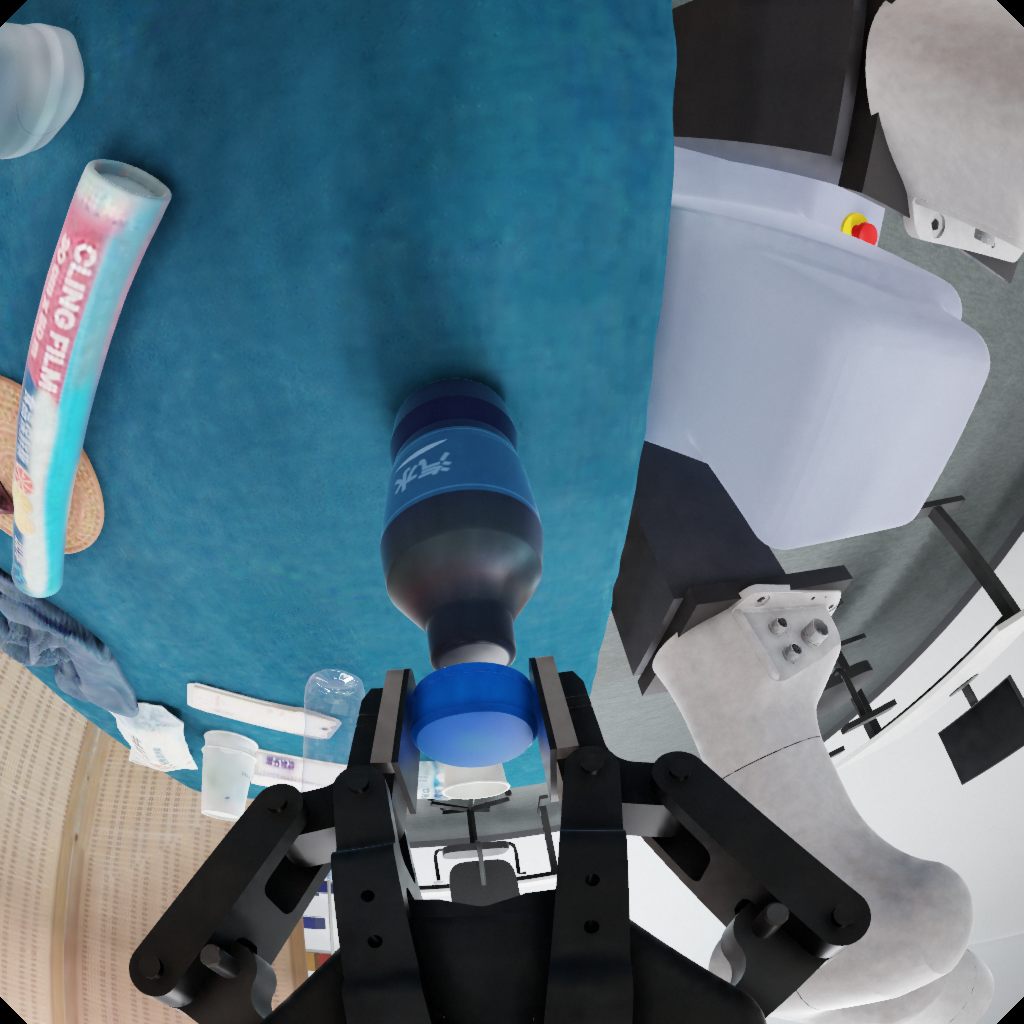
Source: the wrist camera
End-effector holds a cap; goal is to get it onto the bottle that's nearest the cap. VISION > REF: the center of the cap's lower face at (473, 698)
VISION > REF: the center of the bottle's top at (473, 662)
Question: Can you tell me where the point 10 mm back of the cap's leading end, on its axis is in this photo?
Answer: (475, 726)
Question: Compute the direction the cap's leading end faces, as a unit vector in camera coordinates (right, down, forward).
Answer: [-0.11, -0.52, 0.85]
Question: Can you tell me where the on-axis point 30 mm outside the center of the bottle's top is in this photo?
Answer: (484, 750)
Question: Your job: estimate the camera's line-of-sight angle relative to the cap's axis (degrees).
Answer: 53°
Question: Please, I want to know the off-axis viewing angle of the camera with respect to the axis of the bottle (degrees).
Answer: 60°
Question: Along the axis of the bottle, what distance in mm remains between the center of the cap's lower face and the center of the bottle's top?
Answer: 16.8 mm
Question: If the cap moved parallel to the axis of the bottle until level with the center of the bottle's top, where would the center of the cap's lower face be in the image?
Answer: (467, 649)
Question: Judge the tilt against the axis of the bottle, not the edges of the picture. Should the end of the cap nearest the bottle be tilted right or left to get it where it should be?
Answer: left
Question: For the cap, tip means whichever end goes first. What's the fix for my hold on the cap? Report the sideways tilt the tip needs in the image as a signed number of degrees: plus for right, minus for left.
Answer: -2°
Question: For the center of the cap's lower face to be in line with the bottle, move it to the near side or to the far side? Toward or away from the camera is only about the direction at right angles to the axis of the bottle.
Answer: far side
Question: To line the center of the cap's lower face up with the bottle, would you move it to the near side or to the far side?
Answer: far side
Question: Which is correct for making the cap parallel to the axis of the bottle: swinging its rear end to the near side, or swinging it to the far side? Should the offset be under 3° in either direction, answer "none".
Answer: far side
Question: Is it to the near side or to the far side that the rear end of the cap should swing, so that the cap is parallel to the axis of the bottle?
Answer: far side
